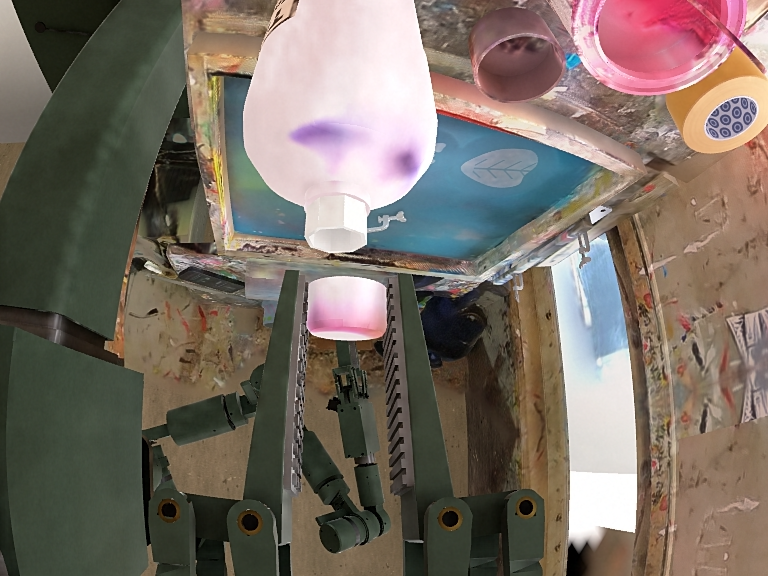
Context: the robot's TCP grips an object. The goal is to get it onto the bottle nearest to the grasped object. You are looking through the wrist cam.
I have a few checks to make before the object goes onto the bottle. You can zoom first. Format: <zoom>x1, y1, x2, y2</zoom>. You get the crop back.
<zoom>270, 200, 450, 380</zoom>
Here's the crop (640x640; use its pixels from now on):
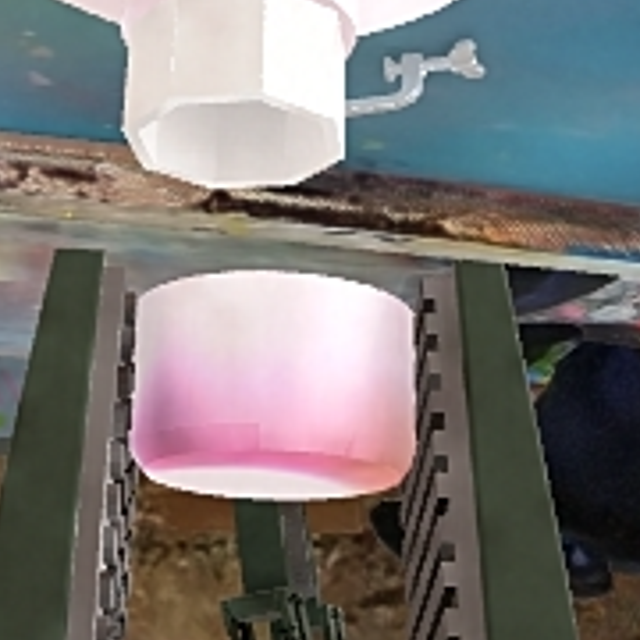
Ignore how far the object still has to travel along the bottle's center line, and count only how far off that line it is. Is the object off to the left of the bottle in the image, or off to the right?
It's off to the right.
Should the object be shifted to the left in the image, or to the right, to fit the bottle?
It should be shifted to the left.
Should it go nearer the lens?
Yes
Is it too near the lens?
No
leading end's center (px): (275, 318)
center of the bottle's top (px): (234, 144)
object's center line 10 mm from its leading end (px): (272, 417)
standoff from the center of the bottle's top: 17 mm
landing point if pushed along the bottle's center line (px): (278, 164)
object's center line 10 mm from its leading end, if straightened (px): (273, 417)
